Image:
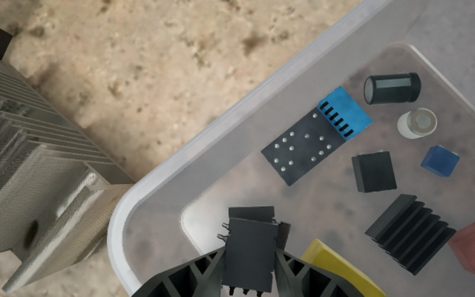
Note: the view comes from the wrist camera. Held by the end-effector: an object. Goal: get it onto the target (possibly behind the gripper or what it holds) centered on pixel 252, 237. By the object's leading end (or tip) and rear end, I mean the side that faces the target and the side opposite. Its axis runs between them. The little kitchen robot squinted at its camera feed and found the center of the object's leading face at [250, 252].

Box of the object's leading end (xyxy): [222, 216, 277, 288]
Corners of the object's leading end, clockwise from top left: [230, 216], [277, 223], [270, 288], [222, 280]
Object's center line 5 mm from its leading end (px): [249, 255]
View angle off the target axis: 12°
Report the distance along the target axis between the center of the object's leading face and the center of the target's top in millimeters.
Can't tell exactly from nearly end-on: roughly 0 to 6 mm. A side view would help.
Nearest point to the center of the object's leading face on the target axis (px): [252, 239]
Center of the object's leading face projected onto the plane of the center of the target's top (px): [250, 250]
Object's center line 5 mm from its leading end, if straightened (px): [249, 255]
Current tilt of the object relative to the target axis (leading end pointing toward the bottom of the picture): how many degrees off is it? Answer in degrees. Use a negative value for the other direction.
1
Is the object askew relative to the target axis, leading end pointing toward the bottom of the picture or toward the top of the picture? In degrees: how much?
Down, 1°
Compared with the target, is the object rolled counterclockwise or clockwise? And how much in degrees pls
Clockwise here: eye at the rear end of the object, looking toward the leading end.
Clockwise, 10°
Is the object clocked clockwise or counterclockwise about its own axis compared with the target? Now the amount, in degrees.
Clockwise, 10°
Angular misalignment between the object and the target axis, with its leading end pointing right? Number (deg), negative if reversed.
-2
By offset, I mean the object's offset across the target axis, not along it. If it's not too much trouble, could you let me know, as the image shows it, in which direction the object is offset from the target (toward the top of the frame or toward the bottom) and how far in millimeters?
Toward the bottom of the frame, 5 mm
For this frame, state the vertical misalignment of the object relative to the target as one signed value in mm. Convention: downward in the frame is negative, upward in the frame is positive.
-5 mm
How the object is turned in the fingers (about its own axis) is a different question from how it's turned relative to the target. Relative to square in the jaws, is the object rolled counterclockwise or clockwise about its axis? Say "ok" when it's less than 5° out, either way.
Clockwise
